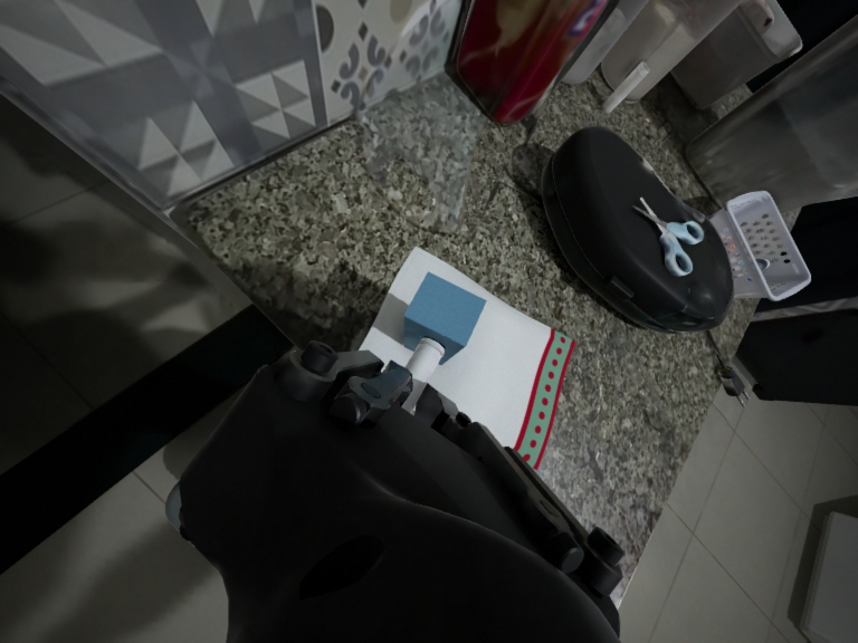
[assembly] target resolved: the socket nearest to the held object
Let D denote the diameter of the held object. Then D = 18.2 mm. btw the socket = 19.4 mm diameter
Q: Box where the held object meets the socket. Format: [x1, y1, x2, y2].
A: [400, 300, 520, 420]
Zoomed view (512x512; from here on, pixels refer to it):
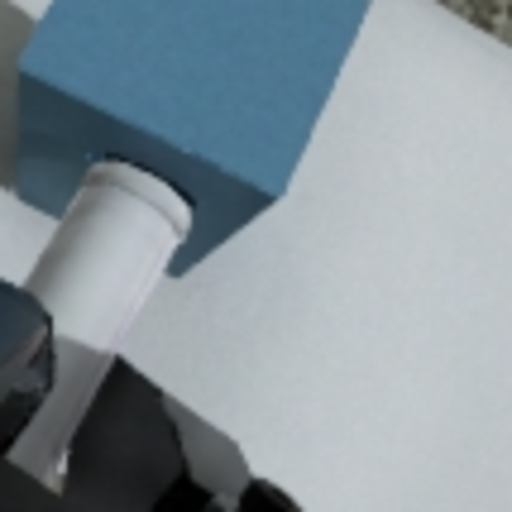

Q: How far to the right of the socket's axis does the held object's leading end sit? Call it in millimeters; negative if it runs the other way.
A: 0.9

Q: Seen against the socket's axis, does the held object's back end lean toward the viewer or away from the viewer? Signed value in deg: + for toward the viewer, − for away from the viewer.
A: 10

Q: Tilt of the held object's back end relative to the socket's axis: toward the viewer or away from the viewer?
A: Toward

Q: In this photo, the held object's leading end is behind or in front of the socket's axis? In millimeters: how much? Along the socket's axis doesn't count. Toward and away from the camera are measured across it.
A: Can't tell exactly from this view: probably between 7.0 mm in front and 7.0 mm behind. A closer look or another angle would help.

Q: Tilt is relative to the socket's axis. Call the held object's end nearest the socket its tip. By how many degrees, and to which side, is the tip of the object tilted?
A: 3° to the right
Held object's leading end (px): (141, 194)
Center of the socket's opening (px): (141, 180)
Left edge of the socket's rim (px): (87, 153)
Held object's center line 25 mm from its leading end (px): (62, 332)
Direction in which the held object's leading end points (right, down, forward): [0.46, -0.76, 0.45]
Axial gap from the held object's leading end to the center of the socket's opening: 2.9 mm
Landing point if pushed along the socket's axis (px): (149, 178)
